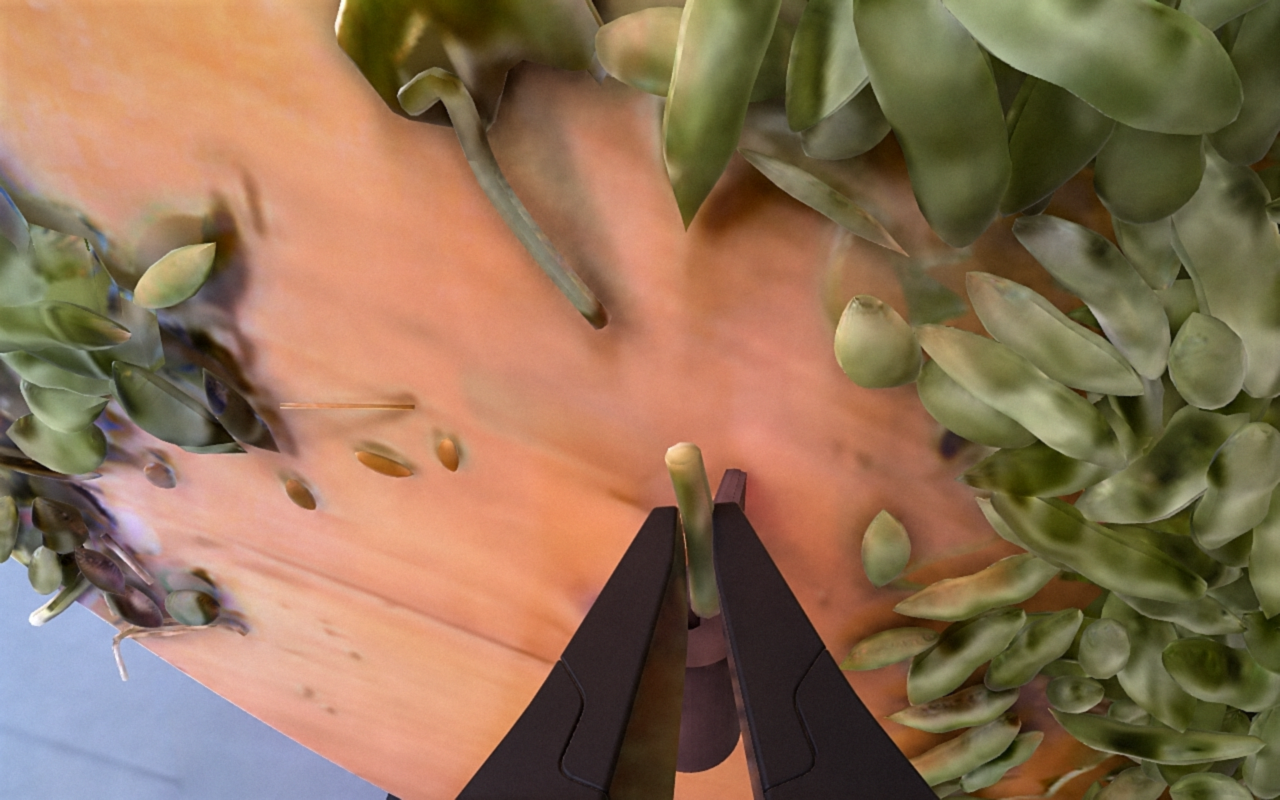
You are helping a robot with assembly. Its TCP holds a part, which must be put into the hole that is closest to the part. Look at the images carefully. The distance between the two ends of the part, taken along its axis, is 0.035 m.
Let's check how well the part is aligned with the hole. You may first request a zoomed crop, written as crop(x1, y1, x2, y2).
crop(590, 510, 820, 740)
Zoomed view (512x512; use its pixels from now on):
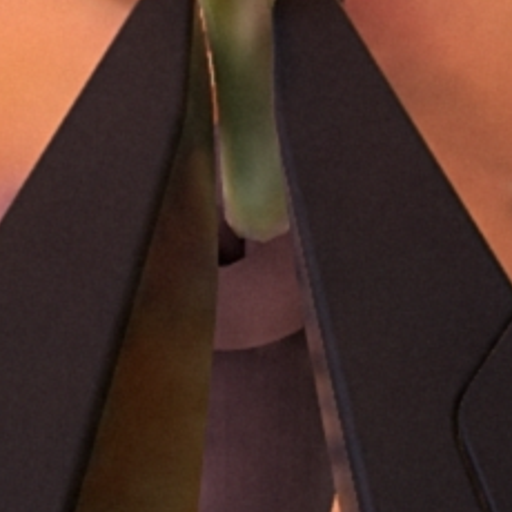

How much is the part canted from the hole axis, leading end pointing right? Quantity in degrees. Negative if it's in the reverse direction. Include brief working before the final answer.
Leading end at [260, 216]
20 mm back along its center line: [231, 30]
If it were straight, that would be at [264, 27]
The difference has a component of 32.5 px left
At about 14.1 px/mm, that's 32.5 / 14.1 = 2.3 mm
Its back end leans asin(2.3 / 20) = 7° that way, so its leading end points right
Answer: 7

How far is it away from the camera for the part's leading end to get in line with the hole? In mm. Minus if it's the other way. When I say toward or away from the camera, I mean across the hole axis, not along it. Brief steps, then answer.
Leading end at [260, 216], hole at [217, 235]
Gap along the axis ≈ 6.6 mm
Pushed straight in, it lands at [258, 270]
Its miss has a component of 33.5 px towards the camera
Scale that way ≈ 10.02 px/mm
Offset = 33.5 / 10.02 = 3.3 mm
Answer: 3.3
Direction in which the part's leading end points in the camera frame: [0.15, 0.82, 0.55]
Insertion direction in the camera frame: [0.04, 0.83, 0.56]
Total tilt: 7°
